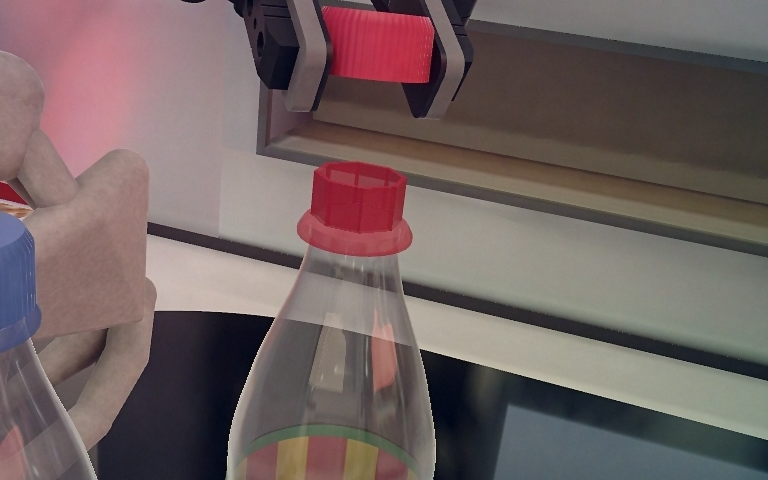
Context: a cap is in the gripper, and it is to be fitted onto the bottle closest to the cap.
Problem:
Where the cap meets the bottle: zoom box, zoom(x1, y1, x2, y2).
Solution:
zoom(220, 0, 470, 250)
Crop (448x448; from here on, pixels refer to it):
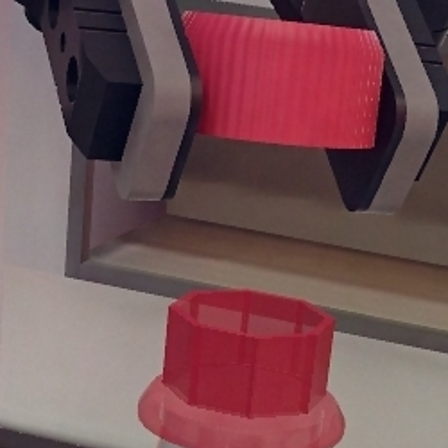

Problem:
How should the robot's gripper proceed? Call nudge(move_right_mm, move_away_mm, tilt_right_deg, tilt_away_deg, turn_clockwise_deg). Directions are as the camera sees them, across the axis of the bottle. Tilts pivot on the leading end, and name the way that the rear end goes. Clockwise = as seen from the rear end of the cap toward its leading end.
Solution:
nudge(0.2, -1.7, 0, -6, 0)

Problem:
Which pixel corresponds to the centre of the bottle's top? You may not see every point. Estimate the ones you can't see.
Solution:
(252, 312)

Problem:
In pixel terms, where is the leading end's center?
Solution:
(269, 135)

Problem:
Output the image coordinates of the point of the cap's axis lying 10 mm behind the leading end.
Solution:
(276, 64)

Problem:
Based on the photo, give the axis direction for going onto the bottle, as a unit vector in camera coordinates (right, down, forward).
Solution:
[-0.11, 0.93, 0.36]

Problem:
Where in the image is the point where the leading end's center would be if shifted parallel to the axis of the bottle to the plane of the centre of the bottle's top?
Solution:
(251, 309)

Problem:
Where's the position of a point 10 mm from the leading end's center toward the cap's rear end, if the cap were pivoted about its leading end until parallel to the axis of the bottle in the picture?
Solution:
(276, 65)
